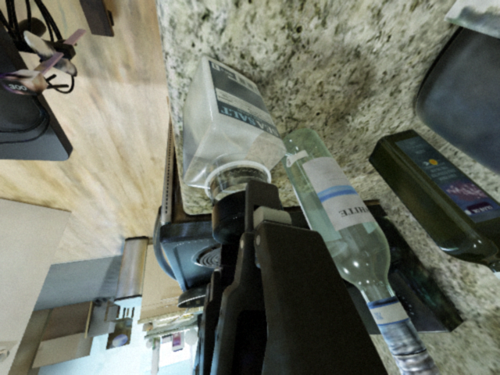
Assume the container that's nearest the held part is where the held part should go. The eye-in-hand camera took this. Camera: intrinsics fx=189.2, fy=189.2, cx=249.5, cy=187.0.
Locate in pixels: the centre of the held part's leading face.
(247, 210)
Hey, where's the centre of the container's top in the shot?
(242, 201)
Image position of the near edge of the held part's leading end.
(242, 190)
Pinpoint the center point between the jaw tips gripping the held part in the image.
(245, 204)
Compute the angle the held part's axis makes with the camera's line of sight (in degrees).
60 degrees
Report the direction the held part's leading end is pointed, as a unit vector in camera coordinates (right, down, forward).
[-0.14, -0.79, 0.60]
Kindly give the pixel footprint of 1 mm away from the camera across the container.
0.7
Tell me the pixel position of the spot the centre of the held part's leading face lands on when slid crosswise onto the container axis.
(243, 207)
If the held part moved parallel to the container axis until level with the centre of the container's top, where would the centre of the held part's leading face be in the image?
(245, 204)
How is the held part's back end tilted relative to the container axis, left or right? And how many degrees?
Left, 4 degrees
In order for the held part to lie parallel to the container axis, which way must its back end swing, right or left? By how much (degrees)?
Right, 4 degrees
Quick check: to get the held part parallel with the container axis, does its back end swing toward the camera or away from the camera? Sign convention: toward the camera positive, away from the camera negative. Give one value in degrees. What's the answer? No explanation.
-1
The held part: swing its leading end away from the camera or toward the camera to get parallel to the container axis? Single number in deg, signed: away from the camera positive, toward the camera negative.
-1
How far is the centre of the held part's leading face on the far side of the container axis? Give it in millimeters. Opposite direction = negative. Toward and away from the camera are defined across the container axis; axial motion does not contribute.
5.6
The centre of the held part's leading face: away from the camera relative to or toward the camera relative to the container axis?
Away
